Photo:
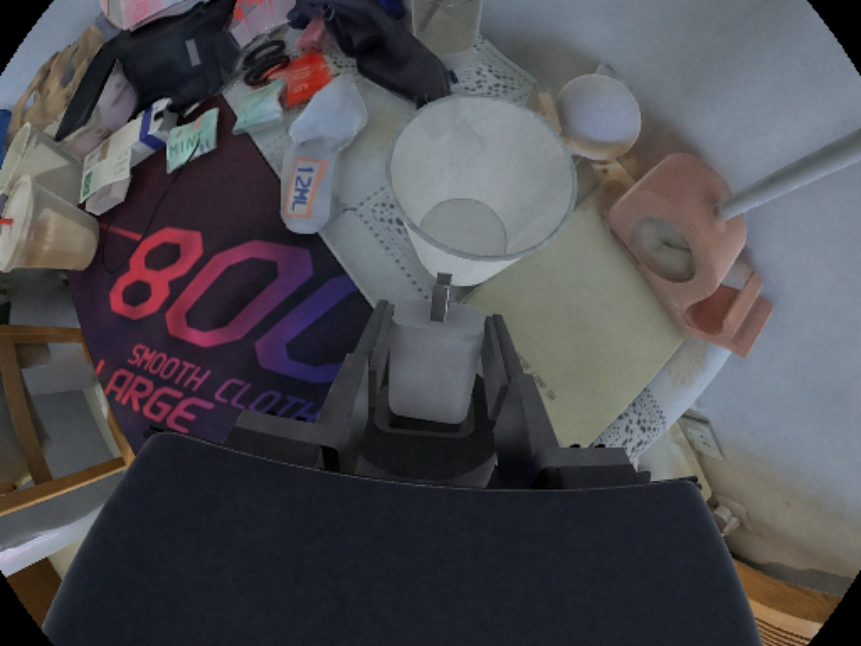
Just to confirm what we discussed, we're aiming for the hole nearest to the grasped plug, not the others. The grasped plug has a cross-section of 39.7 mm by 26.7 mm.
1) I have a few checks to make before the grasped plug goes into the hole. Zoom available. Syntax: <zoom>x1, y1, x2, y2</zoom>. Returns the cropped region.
<zoom>310, 170, 570, 430</zoom>
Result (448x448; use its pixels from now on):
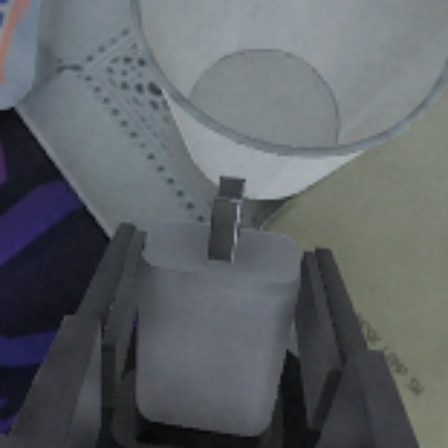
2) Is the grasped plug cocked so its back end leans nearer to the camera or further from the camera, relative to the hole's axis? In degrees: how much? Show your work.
If it were straight, the grasped plug would be seen about 44° from end-on
It's seen about 45° from end-on
Its back end leans 45 - 44 = 1° further from the camera, so its leading end points nearer to the camera
Answer: Further, 1°
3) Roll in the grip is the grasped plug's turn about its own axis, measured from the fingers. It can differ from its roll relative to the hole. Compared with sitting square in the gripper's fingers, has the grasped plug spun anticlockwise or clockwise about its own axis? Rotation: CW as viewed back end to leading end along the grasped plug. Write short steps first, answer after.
Across its leading end, its midline runs from (144, 391) to (268, 410)
Square in the fingers, that would run from (142, 395) to (268, 406)
So it's rolled about 6° clockwise
Answer: Clockwise
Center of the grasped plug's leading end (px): (206, 401)
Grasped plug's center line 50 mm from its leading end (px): (222, 260)
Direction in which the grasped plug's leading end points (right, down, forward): [-0.08, 0.85, 0.52]
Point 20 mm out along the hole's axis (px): (203, 363)
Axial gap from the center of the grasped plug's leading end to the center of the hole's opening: 6.1 mm
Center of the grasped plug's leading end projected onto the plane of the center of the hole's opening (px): (204, 415)
